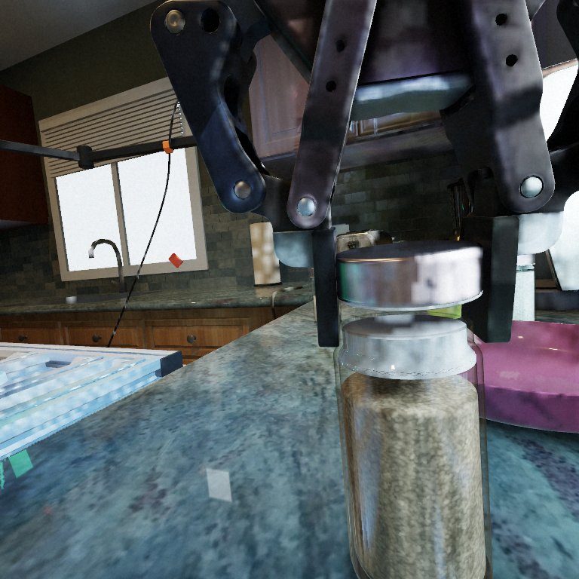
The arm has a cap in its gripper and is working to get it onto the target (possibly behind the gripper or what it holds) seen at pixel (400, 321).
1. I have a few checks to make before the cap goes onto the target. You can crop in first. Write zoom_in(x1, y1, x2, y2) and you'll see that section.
zoom_in(290, 150, 530, 390)
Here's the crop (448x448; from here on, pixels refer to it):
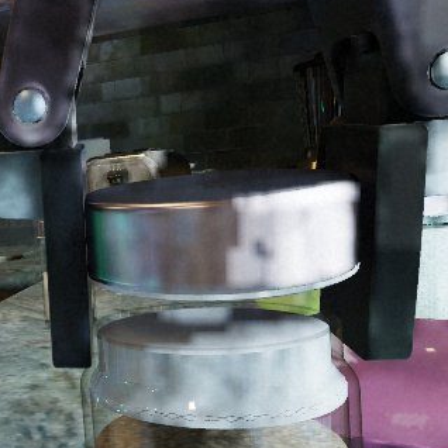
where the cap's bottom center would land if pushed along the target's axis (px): (214, 314)
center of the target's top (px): (206, 320)
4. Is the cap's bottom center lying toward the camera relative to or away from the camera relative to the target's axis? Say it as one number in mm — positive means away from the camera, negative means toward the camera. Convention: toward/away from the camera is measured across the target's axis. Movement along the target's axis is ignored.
5.2
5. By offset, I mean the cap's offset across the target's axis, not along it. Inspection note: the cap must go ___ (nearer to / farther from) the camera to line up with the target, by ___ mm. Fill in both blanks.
Nearer to, 5.2 mm
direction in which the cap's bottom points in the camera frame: [0.11, 0.97, 0.19]
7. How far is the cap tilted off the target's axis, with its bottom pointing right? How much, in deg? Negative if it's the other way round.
-0.3
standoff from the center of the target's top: 8.5 mm
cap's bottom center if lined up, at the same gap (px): (203, 270)
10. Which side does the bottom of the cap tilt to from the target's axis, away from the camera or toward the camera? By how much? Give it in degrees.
away, 6.5°
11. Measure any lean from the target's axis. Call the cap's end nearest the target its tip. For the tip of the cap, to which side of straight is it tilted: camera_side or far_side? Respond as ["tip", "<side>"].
["tip", "far_side"]
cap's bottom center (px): (212, 266)
